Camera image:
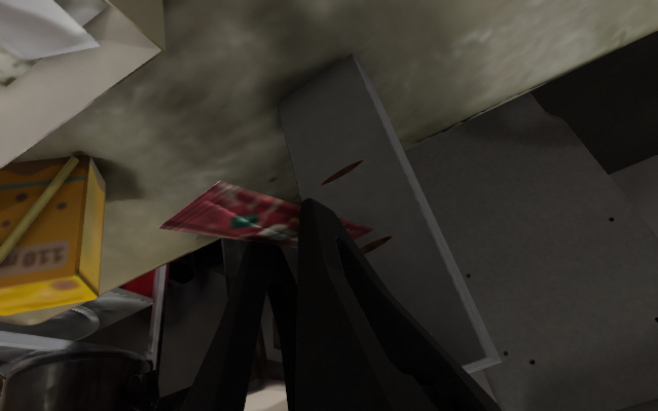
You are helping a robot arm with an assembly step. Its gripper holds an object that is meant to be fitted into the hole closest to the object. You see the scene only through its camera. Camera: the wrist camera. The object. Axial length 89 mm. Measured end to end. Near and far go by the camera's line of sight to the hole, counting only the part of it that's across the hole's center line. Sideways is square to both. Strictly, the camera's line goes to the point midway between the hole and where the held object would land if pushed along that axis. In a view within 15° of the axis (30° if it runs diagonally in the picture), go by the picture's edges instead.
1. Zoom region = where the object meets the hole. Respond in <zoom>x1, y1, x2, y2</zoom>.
<zoom>180, 90, 410, 320</zoom>
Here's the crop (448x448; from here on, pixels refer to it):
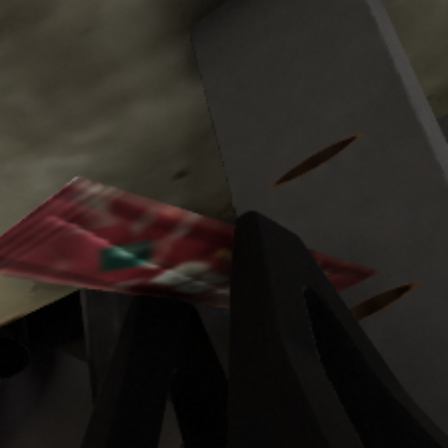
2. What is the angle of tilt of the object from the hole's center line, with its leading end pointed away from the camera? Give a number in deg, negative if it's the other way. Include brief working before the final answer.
Leading end at (334, 294)
50 mm back along its center line: (195, 264)
If it were straight, that would be at (199, 208)
The difference has a component of 23.3 px nearer to the camera
At about 4.25 px/mm, that's 23.3 / 4.25 = 5.5 mm
Its rear end leans asin(5.5 / 50) = 6° that way, so its leading end points further from the camera
Final answer: +6
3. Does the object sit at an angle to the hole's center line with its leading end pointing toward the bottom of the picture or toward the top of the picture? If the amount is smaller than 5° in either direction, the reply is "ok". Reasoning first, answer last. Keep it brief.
Leading end at (334, 294)
50 mm back along its center line: (195, 264)
If it were straight, that would be at (199, 208)
The difference has a component of 48.5 px toward the bottom of the picture
At about 5.9 px/mm, that's 48.5 / 5.9 = 8.2 mm
Its rear end leans asin(8.2 / 50) = 9° that way, so its leading end points toward the top of the picture
Final answer: up
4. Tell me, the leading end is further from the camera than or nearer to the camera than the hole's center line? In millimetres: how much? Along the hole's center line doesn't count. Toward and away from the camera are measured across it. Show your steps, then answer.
Leading end at (334, 294), hole at (364, 309)
Gap along the axis ≈ 10.1 mm
Pushed straight in, it lands at (354, 307)
Its miss has a component of 9.4 px further from the camera
Scale that way ≈ 3.74 px/mm
Offset = 9.4 / 3.74 = 2.5 mm
Final answer: 2.5 mm further
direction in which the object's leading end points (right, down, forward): [0.51, 0.18, 0.84]
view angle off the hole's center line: 31°
